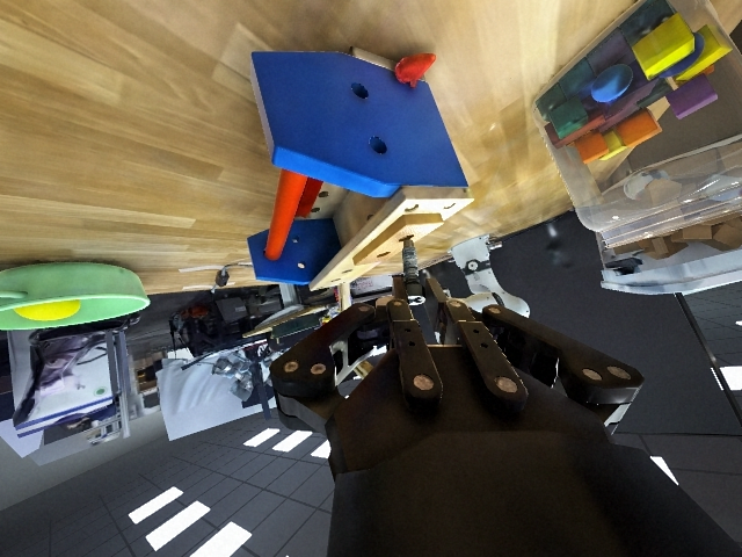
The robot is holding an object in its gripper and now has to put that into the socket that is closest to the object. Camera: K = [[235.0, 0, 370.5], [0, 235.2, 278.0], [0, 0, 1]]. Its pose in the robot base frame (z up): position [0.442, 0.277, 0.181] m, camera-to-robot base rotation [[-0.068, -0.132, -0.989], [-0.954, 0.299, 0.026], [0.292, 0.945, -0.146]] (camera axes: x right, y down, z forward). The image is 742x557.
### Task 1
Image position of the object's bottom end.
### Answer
(408, 241)
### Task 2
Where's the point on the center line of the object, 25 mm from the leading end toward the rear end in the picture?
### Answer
(410, 269)
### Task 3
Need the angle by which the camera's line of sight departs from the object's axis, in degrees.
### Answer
57
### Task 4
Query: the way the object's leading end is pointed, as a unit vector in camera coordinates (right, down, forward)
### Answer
[-0.01, -0.91, 0.42]
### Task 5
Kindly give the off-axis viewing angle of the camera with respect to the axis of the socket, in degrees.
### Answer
75
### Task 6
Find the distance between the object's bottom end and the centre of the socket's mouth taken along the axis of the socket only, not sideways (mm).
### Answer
3.1
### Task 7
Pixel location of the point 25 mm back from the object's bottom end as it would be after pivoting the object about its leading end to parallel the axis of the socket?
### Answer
(418, 270)
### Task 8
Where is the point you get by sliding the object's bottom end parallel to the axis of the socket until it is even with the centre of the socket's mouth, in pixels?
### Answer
(407, 238)
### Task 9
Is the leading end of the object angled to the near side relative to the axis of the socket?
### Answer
no
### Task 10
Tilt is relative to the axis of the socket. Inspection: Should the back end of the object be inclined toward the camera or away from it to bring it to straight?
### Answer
The back end should be inclined 20° away from the camera.
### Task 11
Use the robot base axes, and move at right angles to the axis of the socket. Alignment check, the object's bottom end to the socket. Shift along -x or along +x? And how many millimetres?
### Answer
Hard to tell from this view: somewhere between 7.0 mm -x and 6.0 mm +x. I'd look again from closer, or from another side.
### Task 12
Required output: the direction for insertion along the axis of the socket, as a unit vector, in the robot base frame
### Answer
[0.00, 0.00, -1.00]
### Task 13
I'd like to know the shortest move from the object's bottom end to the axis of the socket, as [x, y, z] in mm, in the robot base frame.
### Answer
[0.2, 0.6, 0.0]
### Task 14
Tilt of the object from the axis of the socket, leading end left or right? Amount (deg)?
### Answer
11° right
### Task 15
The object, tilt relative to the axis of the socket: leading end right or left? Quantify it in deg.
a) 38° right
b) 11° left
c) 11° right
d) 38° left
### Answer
c
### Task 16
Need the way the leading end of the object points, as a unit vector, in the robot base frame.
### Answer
[-0.30, -0.25, -0.92]
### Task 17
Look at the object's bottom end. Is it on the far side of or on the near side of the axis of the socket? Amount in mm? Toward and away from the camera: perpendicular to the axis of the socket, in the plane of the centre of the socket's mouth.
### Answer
Can't tell exactly from this view: somewhere between 13.0 mm to the near side and 3.0 mm to the far side. I'd look again from closer, or from another side.
